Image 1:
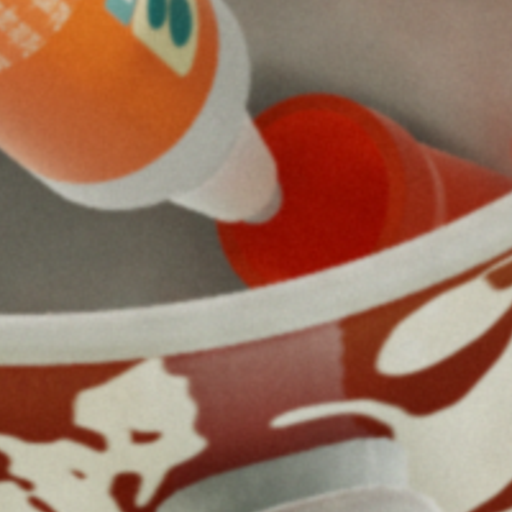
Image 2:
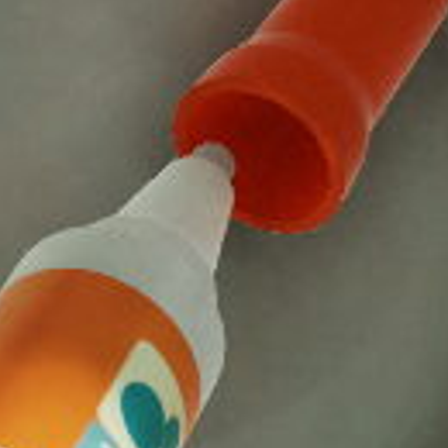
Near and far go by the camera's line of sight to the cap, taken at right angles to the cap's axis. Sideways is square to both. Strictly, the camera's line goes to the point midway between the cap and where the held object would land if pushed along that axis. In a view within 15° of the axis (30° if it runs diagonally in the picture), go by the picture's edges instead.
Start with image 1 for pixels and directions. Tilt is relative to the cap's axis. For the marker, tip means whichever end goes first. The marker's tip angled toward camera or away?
away
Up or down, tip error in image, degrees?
Down 11.3°
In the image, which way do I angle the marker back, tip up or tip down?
Tip up
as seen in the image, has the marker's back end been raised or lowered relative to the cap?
it's been raised.
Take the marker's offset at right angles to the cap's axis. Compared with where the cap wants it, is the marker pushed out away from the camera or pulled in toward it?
Pushed out
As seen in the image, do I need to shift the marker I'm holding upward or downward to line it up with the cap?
upward
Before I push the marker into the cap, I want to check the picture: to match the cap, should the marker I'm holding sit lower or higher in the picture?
higher
